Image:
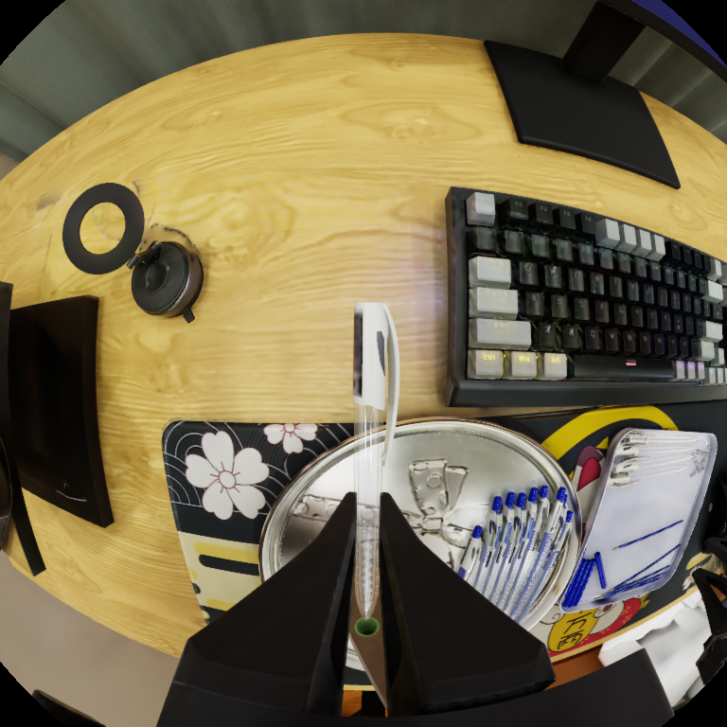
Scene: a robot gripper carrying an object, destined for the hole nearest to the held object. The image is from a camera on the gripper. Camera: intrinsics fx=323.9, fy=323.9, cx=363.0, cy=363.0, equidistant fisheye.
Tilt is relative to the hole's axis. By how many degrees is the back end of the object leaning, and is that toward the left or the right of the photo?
6°, toward the right.
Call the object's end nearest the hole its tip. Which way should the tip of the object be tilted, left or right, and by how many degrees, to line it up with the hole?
Right, 6 degrees
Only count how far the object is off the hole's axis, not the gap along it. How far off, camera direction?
4.9 mm too close to the camera.
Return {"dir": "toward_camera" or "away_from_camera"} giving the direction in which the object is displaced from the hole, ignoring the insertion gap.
{"dir": "toward_camera"}
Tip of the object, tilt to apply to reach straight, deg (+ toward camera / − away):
-8°
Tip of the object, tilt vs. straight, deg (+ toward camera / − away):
8°
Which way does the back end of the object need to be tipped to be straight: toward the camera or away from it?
The back end needs to be tipped toward the camera.
